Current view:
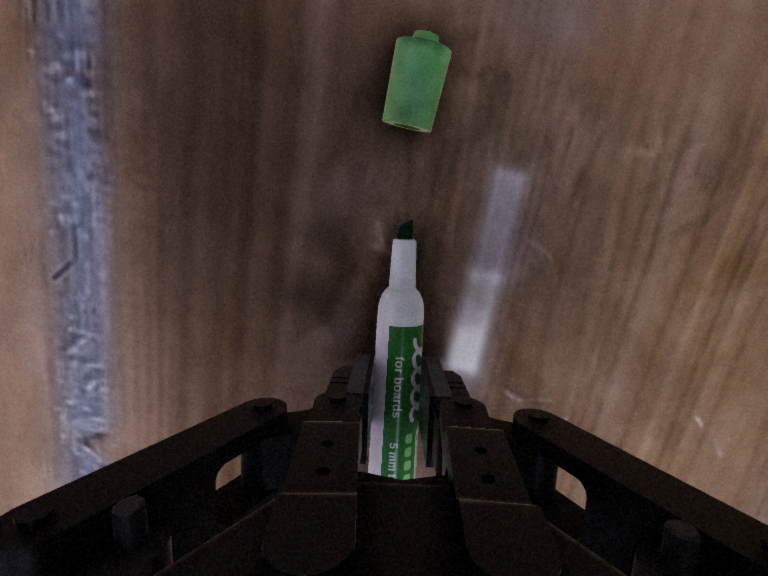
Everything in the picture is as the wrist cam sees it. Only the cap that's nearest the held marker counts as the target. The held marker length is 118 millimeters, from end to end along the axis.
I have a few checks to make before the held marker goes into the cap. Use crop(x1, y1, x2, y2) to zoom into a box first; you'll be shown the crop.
crop(300, 90, 550, 340)
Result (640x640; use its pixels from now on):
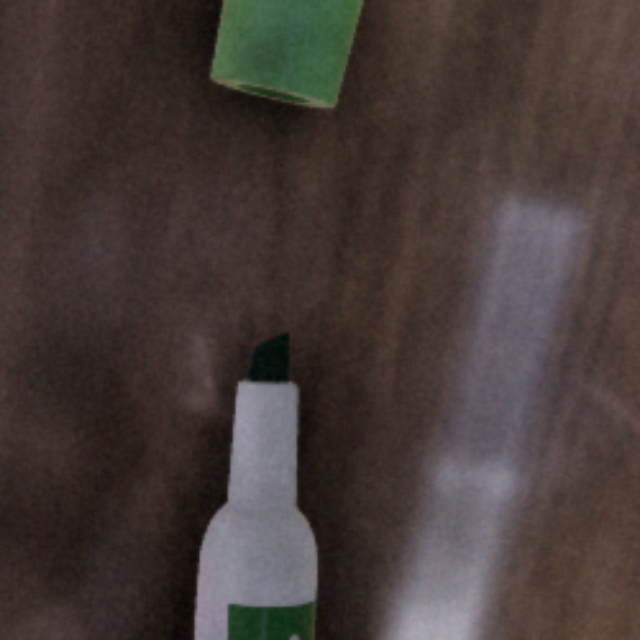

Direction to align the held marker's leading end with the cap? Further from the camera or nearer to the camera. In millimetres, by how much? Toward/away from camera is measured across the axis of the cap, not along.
Unclear from this view: somewhere between 9.0 mm nearer and 6.0 mm further. I'd look again from closer, or from another side.

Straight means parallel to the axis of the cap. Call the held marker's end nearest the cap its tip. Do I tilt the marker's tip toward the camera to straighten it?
Yes.

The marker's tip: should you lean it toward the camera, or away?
toward

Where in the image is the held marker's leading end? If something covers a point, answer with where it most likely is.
(277, 332)

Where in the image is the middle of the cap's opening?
(272, 93)

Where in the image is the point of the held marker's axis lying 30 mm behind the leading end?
(264, 556)

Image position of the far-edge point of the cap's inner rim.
(272, 97)

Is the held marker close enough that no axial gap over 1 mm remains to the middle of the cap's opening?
No

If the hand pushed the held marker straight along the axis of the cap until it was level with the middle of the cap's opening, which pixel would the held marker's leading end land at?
(329, 107)

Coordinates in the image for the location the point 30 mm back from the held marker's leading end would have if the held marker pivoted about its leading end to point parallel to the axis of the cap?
(227, 544)
